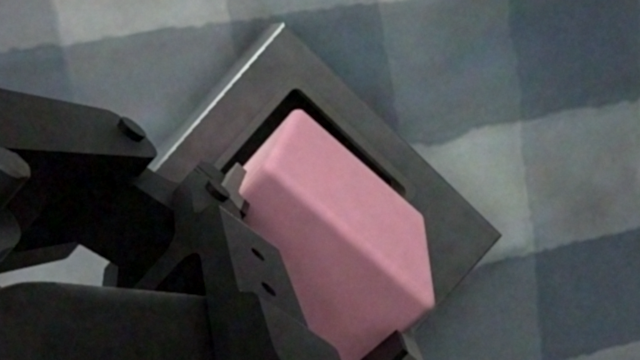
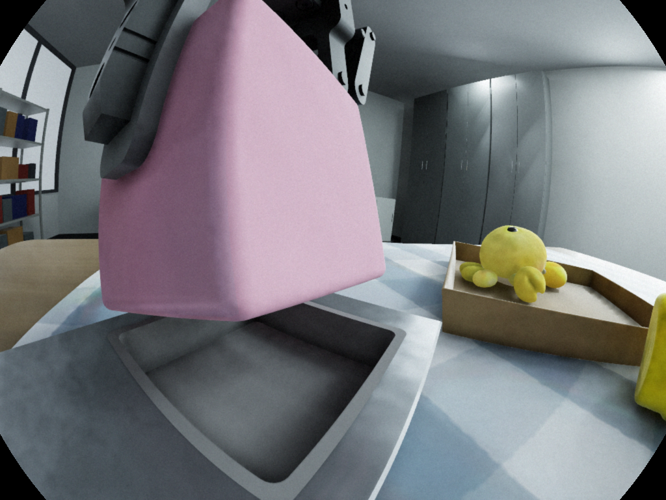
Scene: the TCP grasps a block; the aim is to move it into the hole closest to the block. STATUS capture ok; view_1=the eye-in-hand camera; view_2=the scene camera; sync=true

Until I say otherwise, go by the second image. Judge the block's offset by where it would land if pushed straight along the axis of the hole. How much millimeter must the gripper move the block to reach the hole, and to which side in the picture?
2.7 mm to the right

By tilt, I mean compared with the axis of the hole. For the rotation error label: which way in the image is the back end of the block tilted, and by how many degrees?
Left, 7°

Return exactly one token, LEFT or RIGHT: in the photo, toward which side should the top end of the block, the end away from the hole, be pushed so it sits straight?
RIGHT

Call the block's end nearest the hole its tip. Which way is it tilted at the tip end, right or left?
right

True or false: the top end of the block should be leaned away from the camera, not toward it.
False

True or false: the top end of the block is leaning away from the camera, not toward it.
True
